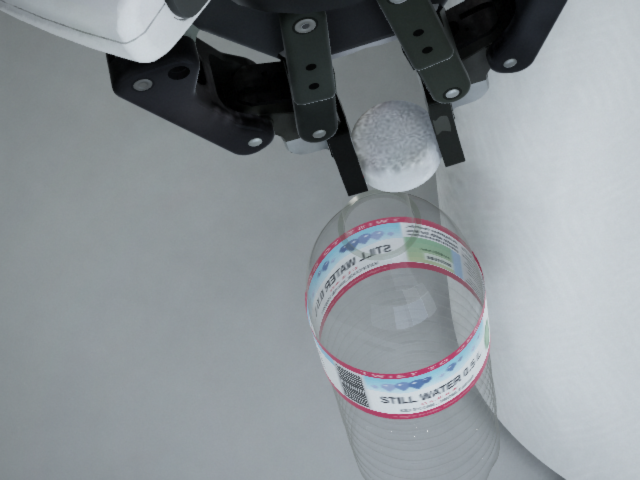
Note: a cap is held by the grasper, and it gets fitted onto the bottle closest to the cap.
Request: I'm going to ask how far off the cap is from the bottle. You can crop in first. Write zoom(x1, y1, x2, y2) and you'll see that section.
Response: zoom(290, 90, 510, 310)
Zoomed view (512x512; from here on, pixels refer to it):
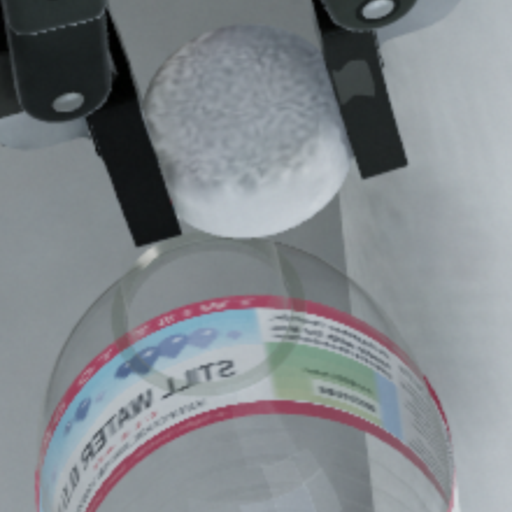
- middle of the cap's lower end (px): (252, 149)
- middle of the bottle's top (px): (199, 270)
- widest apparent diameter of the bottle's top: 161 px
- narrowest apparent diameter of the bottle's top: 132 px
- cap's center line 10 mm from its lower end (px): (240, 111)
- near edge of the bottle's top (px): (212, 337)
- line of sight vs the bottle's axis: 34 deg
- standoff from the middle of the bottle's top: 14.6 mm
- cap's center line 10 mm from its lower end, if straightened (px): (244, 107)
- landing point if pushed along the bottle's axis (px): (263, 209)
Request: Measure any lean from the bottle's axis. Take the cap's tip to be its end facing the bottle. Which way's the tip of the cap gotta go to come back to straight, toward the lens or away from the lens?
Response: Toward
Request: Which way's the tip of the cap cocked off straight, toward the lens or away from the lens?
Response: Away
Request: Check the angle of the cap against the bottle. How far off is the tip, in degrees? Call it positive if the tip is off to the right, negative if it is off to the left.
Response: +4°
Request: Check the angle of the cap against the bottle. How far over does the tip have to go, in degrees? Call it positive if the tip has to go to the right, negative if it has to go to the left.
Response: -4°
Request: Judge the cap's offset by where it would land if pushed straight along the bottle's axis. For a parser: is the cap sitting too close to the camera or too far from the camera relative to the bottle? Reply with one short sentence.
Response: It is too far from the camera.
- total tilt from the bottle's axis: 5 deg
